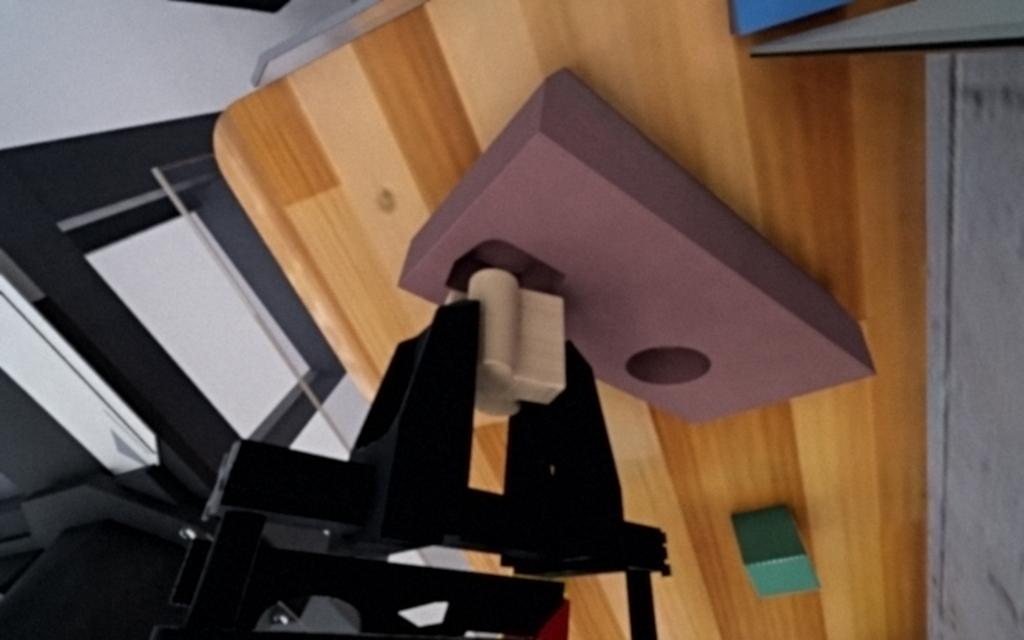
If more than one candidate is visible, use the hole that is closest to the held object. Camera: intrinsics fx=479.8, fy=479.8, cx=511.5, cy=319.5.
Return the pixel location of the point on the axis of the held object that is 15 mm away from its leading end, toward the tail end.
[496, 353]

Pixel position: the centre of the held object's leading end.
[499, 305]

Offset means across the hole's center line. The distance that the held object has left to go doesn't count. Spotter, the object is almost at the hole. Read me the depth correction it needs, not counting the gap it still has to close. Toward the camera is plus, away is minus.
-1.6 mm

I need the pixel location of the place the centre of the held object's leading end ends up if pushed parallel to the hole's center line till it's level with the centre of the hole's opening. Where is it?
[504, 277]

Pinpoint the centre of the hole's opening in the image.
[502, 280]

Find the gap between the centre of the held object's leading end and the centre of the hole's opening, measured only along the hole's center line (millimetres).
9.7 mm

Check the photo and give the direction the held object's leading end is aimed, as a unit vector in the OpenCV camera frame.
[0.04, -0.84, 0.54]
